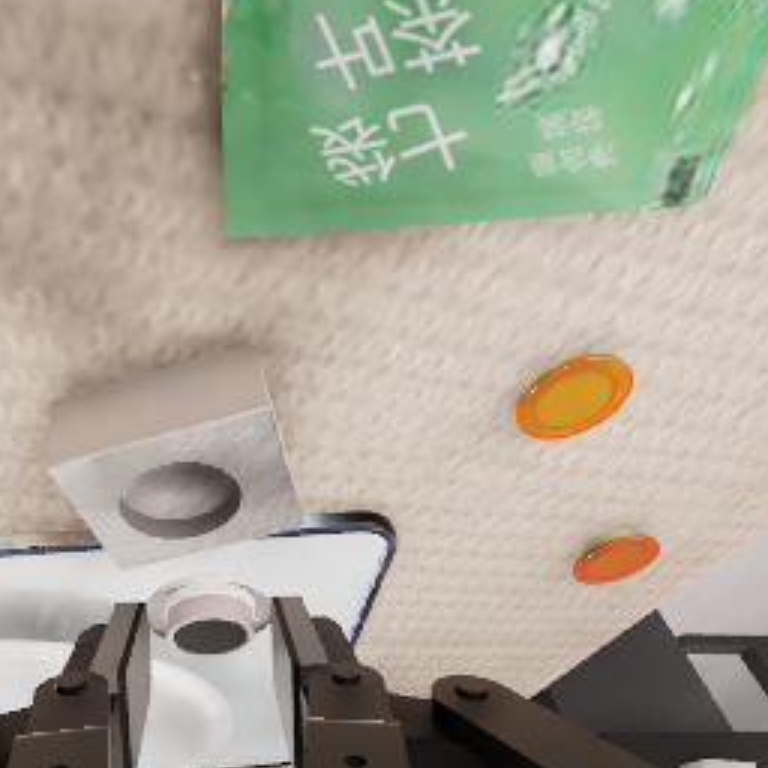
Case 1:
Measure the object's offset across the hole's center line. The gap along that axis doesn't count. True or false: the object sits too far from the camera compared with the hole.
True
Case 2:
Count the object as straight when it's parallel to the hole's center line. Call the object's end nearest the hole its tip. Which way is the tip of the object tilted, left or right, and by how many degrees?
Right, 4 degrees
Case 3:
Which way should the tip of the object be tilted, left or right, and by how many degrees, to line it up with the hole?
Left, 4 degrees
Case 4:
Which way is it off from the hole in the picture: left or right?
Right
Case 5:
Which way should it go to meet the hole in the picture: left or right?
Left
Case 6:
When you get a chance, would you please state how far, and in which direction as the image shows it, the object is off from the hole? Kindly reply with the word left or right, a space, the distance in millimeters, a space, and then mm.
right 4.2 mm
